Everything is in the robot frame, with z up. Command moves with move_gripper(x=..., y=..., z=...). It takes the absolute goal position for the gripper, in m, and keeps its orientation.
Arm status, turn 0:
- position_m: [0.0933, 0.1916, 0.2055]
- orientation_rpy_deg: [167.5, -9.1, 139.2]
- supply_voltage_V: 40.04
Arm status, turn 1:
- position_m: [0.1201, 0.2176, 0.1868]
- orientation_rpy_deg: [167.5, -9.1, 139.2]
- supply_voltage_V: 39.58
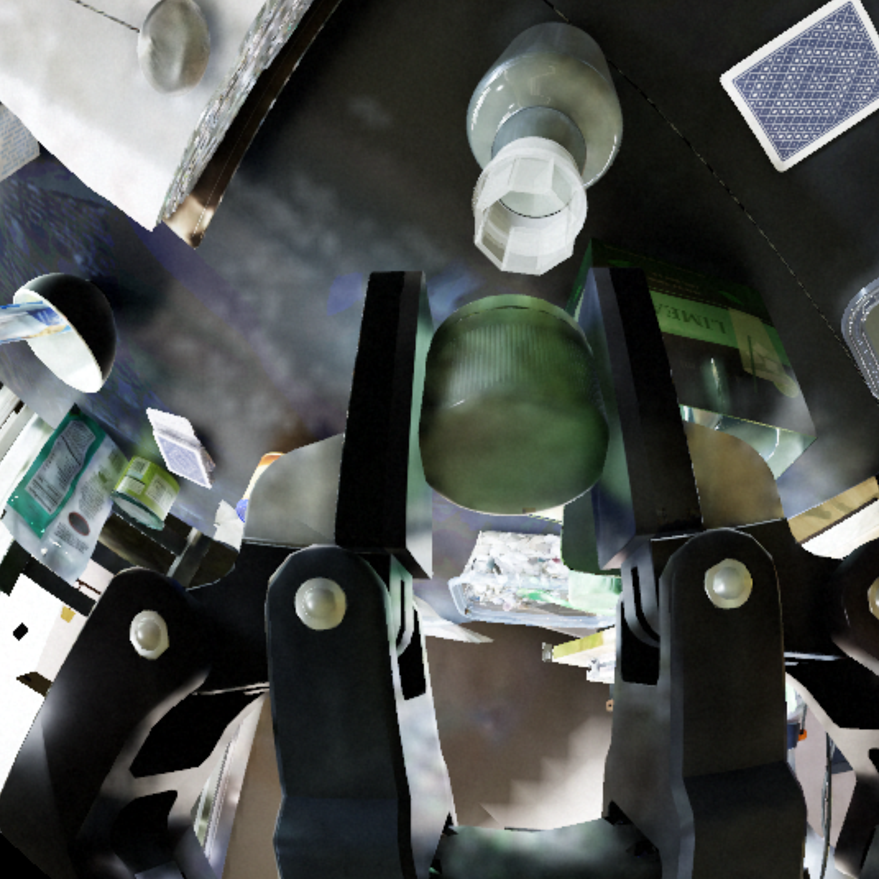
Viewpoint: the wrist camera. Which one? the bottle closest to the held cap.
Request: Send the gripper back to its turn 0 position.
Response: move_gripper(x=0.0933, y=0.1916, z=0.2055)
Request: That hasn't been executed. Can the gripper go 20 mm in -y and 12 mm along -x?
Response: move_gripper(x=0.1081, y=0.1976, z=0.1868)
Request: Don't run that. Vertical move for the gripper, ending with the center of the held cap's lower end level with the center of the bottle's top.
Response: move_gripper(x=0.1201, y=0.2176, z=0.1574)
